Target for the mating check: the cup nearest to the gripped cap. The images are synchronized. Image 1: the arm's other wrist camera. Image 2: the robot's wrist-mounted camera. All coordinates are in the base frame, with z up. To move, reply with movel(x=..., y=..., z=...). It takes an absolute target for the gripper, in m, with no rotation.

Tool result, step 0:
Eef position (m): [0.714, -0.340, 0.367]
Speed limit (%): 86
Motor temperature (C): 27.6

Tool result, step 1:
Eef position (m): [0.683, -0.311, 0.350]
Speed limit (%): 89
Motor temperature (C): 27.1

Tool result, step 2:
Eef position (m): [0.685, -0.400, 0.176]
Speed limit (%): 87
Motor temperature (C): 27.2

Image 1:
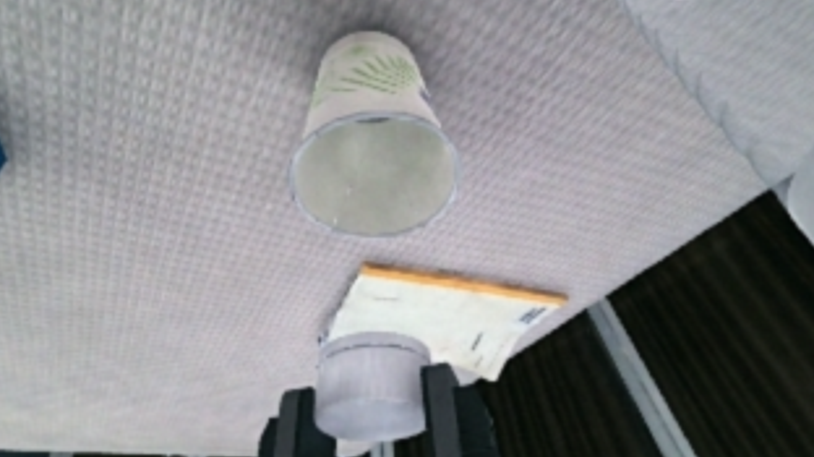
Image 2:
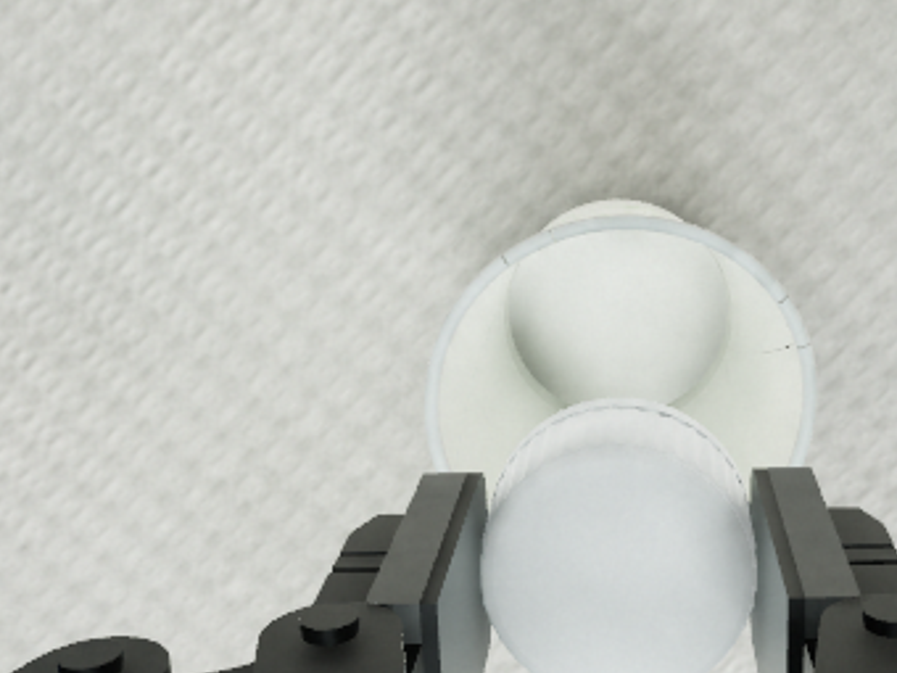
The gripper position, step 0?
[0.714, -0.340, 0.367]

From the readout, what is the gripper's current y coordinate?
-0.400
